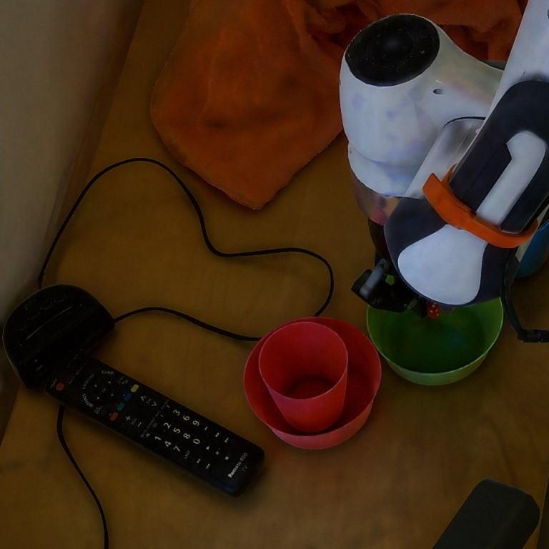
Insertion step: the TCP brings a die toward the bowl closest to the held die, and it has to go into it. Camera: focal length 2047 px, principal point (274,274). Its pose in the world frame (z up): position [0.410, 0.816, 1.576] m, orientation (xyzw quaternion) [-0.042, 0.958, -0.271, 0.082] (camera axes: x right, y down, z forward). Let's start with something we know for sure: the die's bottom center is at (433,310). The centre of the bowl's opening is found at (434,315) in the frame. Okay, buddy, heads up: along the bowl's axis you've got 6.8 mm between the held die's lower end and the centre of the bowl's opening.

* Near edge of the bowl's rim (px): (442,373)
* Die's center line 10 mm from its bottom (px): (432,304)
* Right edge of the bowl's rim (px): (501,306)
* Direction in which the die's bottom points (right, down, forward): [0.14, 0.52, 0.84]
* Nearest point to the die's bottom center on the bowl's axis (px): (434,311)
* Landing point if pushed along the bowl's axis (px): (433,313)
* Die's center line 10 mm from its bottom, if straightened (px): (432,304)
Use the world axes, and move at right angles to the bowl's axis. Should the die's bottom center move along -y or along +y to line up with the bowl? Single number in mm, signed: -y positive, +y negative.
-1.2
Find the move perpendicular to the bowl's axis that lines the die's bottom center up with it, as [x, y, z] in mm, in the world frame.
[-0.9, 1.2, 0.0]
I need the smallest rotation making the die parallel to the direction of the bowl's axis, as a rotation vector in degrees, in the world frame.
[0, 0, 0]
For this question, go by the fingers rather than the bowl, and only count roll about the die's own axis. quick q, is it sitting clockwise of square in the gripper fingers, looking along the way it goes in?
no
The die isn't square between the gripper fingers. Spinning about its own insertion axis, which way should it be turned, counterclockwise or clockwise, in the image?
clockwise
